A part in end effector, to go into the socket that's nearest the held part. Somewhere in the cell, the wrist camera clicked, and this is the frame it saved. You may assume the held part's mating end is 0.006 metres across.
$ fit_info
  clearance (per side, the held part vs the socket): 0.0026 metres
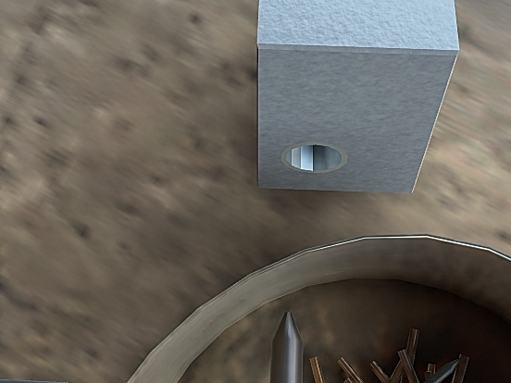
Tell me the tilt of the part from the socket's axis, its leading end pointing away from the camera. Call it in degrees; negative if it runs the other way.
1

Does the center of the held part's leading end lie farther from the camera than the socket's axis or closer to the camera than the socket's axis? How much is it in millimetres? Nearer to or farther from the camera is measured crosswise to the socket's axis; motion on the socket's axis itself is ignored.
Farther, 7.8 mm

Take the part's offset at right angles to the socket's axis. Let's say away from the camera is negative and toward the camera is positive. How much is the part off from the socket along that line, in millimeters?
-7.8 mm

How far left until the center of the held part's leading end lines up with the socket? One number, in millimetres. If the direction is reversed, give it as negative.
-4.7

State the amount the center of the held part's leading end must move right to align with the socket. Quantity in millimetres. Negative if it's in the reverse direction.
4.7

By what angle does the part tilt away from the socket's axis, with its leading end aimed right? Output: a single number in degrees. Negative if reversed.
1

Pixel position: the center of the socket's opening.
(314, 158)

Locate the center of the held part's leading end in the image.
(288, 313)

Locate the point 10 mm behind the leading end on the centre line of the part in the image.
(286, 368)

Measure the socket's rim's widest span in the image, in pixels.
55 px

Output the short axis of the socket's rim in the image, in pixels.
26 px

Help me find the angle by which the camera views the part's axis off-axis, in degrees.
71°

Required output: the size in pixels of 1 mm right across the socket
5.0

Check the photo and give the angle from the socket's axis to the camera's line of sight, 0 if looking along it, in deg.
62°

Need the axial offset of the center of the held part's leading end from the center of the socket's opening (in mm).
28.8 mm

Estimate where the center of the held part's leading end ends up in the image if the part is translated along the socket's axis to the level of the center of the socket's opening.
(291, 175)

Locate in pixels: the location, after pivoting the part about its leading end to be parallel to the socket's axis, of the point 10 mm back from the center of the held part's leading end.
(287, 368)
